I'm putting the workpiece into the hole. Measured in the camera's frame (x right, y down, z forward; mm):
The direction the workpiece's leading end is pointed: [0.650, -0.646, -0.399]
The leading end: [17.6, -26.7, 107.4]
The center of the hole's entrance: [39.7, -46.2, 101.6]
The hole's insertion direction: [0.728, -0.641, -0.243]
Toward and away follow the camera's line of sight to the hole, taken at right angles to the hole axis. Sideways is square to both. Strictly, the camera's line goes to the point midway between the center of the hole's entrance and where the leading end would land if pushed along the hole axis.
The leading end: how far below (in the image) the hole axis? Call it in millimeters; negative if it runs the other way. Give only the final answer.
-0.2

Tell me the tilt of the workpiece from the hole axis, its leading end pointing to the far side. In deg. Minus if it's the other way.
-9

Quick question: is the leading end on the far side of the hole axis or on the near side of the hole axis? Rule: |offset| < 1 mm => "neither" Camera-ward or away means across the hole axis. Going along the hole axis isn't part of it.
near side

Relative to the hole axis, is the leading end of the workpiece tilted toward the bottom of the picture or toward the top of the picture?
up
